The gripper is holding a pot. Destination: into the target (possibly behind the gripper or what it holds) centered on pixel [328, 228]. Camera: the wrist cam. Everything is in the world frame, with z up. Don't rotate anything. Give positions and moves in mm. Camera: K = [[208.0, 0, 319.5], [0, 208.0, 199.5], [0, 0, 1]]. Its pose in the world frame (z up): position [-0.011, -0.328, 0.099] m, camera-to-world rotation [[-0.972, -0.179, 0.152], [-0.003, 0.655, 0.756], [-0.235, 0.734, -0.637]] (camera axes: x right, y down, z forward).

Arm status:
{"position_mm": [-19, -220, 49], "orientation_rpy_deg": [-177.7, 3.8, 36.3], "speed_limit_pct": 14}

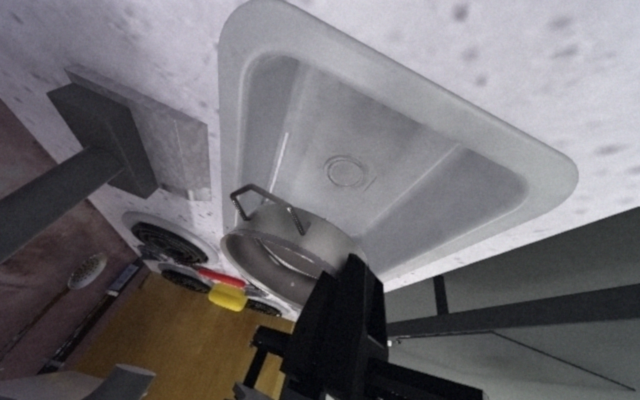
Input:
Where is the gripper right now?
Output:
[-19, -220, 49]
